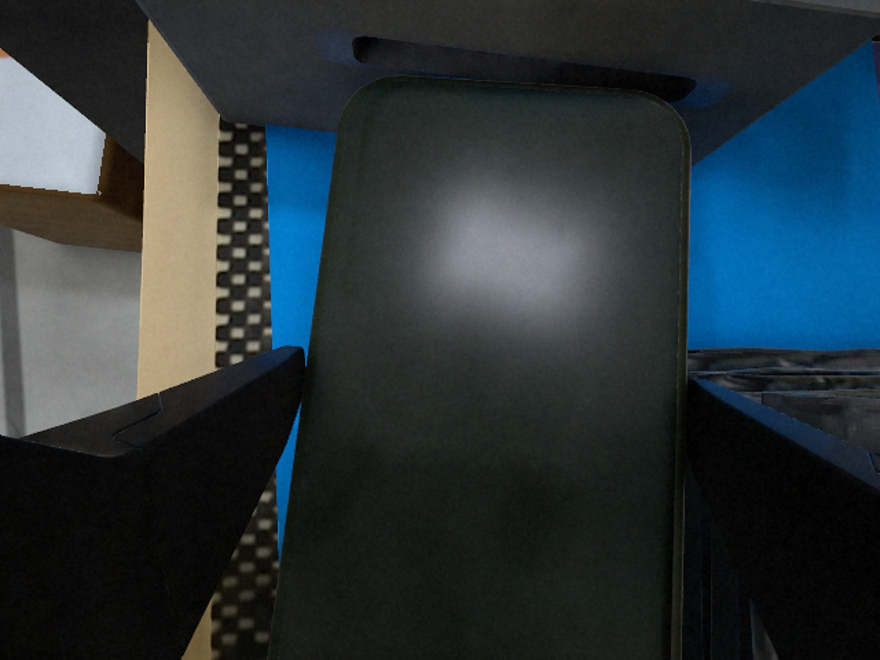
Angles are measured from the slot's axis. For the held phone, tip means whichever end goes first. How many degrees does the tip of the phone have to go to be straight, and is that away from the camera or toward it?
4°, toward the camera
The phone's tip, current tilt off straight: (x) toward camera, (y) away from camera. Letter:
y
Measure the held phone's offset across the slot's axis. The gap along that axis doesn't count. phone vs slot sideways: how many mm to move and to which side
2.1 mm, right
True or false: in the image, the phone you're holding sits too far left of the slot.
True
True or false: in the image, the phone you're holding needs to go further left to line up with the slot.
False
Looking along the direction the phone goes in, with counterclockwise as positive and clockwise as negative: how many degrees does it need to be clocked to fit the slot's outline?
-6°
